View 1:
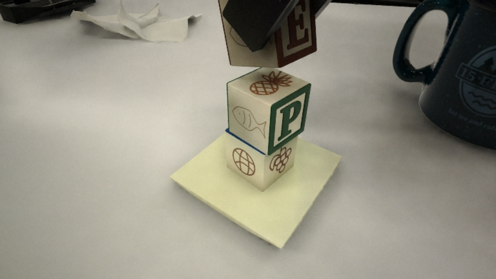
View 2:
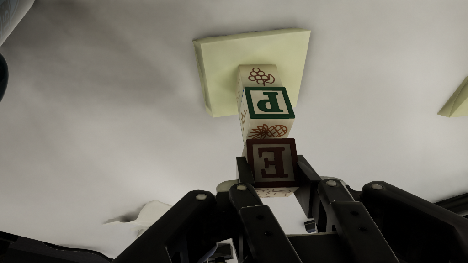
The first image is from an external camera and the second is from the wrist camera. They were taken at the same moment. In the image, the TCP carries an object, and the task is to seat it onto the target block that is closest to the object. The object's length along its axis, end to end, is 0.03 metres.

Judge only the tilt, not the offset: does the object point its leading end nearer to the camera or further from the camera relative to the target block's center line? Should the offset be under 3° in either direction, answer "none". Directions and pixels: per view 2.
Nearer
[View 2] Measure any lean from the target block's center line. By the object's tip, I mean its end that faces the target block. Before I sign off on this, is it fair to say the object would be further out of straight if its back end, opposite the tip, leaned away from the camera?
Yes
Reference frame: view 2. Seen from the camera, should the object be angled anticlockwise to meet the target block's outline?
No
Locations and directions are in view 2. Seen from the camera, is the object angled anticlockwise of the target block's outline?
Yes
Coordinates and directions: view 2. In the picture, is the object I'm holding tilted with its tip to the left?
No
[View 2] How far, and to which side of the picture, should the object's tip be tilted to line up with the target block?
7° to the left
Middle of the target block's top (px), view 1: (269, 82)
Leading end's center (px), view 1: (273, 58)
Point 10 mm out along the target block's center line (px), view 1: (270, 63)
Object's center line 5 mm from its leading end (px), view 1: (272, 47)
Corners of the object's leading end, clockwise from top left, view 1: (229, 66), (268, 51), (317, 51), (279, 68)
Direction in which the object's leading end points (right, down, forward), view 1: [0.16, 0.88, 0.44]
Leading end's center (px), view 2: (266, 147)
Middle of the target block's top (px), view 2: (268, 132)
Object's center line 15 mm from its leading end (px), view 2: (268, 169)
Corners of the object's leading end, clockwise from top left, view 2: (246, 138), (294, 137), (283, 154), (241, 155)
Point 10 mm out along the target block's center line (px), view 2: (271, 144)
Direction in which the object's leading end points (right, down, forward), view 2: [-0.04, -0.91, 0.41]
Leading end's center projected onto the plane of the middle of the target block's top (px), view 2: (263, 134)
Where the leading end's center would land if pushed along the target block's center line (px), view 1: (272, 79)
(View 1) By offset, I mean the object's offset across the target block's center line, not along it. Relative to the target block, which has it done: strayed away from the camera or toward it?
away
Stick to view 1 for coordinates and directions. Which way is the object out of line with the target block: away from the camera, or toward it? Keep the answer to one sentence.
It is out of line away from the camera.
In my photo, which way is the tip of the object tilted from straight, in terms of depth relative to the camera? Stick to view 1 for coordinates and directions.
Toward the camera
